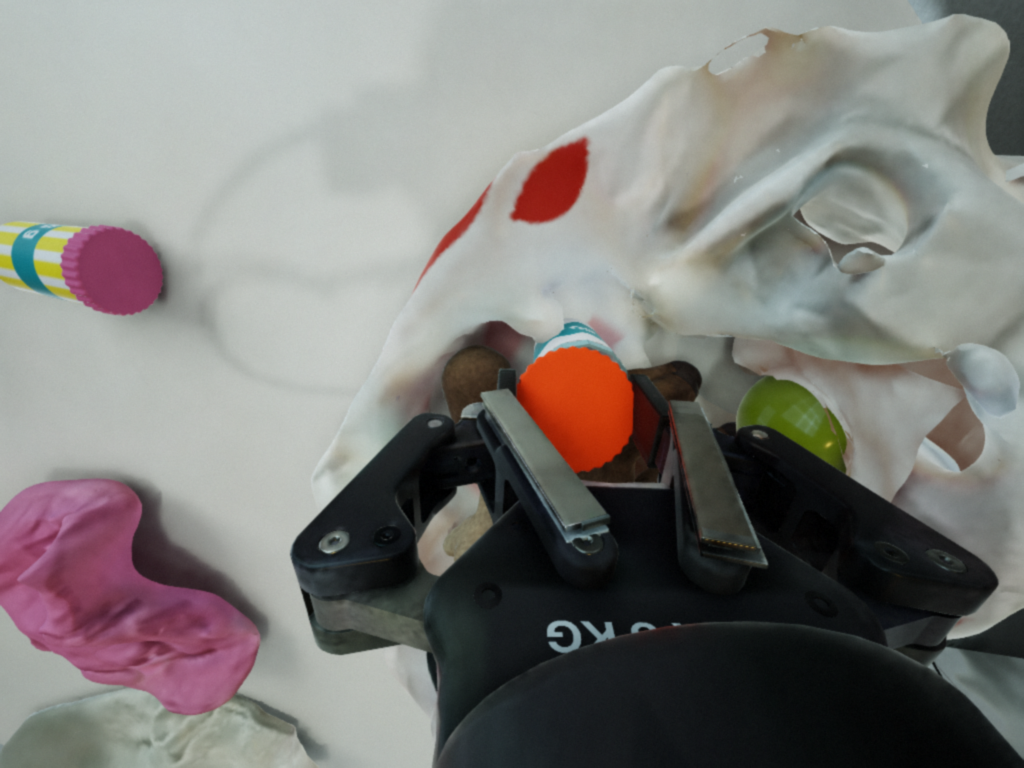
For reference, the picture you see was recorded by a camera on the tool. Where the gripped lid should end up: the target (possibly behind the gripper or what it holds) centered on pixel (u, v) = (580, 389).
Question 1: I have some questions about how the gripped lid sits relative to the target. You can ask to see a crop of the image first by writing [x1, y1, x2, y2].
[490, 260, 710, 480]
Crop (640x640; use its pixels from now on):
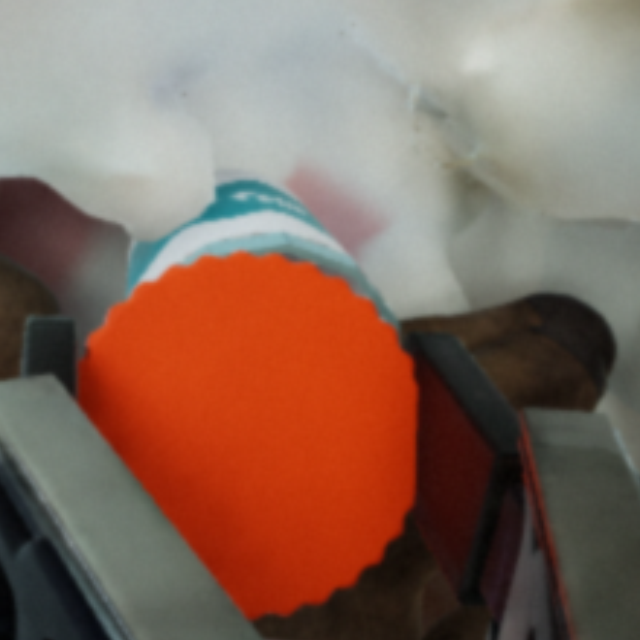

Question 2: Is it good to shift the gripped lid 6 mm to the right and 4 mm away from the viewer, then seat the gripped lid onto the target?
No. Tilt the gripped lid's rear end 10 deg to the left and 26 deg away from the viewer, pivoting on its leading end. Then make that move, and push it straight on.
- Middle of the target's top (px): (263,376)
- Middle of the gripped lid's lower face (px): (237,432)
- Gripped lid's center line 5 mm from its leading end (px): (244,434)
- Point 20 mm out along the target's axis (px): (284,439)
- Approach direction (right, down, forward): [0.00, -0.45, 0.89]
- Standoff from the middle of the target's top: 20 mm
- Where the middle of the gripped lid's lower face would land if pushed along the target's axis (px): (220,369)
